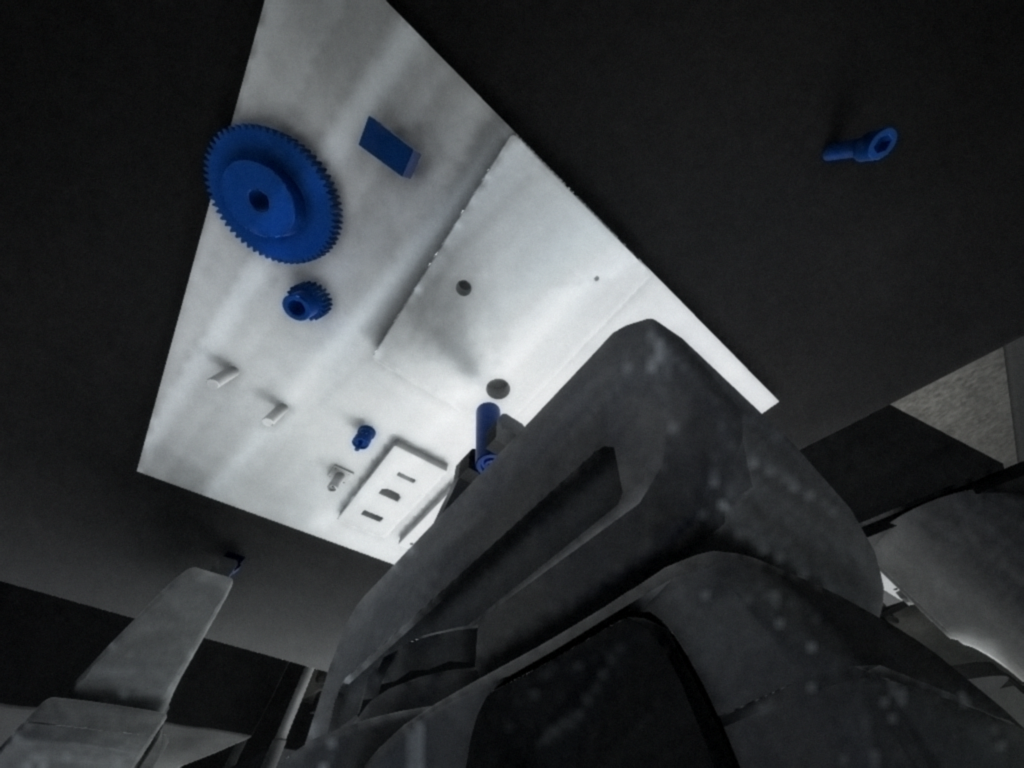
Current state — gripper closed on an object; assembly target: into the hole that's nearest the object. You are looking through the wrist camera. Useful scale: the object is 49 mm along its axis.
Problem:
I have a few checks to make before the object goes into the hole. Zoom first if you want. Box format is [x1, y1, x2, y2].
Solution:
[430, 350, 560, 480]
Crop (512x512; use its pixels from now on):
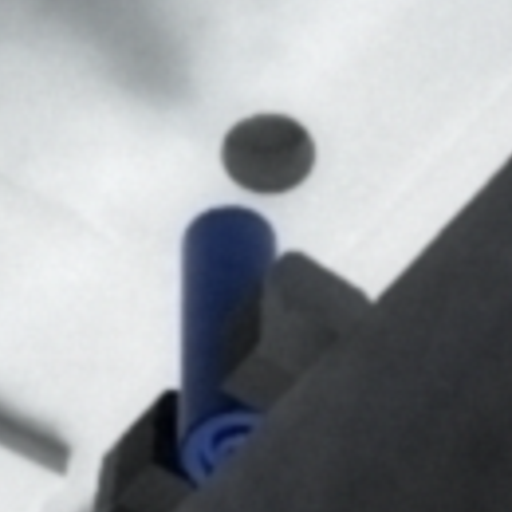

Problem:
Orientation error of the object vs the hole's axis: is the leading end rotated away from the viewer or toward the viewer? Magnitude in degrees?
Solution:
away, 1°

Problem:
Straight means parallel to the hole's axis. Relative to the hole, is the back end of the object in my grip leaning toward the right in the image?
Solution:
Yes

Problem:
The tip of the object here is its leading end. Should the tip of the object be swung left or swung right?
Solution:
It should be swung right.

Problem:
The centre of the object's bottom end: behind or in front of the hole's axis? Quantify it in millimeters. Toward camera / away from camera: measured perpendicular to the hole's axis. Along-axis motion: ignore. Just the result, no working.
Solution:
behind, 6 mm
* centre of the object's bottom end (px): [229, 244]
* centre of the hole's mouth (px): [268, 154]
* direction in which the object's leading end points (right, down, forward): [-0.09, -0.49, 0.86]
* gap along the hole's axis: 19 mm
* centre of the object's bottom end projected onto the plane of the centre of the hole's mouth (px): [233, 182]
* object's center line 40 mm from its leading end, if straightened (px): [218, 410]
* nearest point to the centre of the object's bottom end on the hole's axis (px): [266, 215]
